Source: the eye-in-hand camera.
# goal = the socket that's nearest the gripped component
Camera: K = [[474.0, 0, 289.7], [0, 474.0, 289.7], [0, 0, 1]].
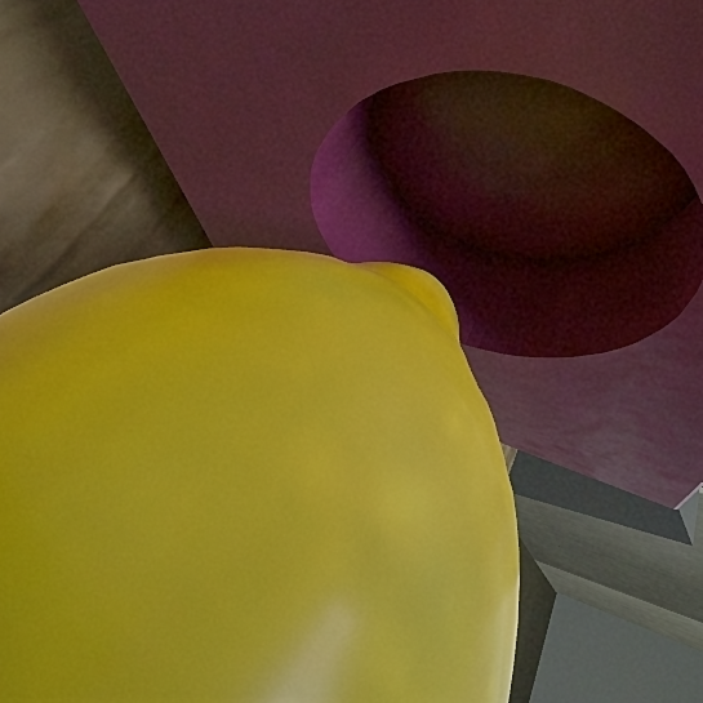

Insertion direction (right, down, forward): [0.50, -0.74, 0.46]
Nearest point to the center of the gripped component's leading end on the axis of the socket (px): (453, 278)
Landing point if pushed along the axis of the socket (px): (445, 250)
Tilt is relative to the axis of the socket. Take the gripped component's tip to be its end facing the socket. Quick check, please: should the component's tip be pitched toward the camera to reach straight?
No
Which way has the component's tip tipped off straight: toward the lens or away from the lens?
Toward the lens, by 4°.
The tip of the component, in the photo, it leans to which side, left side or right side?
right
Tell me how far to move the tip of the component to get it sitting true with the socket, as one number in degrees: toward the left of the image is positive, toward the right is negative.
13°
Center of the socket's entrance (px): (469, 246)
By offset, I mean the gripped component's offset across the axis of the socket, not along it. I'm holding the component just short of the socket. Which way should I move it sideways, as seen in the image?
Right.
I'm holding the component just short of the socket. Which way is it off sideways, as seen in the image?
Left.
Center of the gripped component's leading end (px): (430, 281)
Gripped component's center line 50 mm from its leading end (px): (101, 655)
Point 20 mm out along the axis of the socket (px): (405, 380)
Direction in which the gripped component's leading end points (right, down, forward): [0.67, -0.66, 0.33]
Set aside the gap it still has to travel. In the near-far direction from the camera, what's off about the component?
It's too far from the camera.
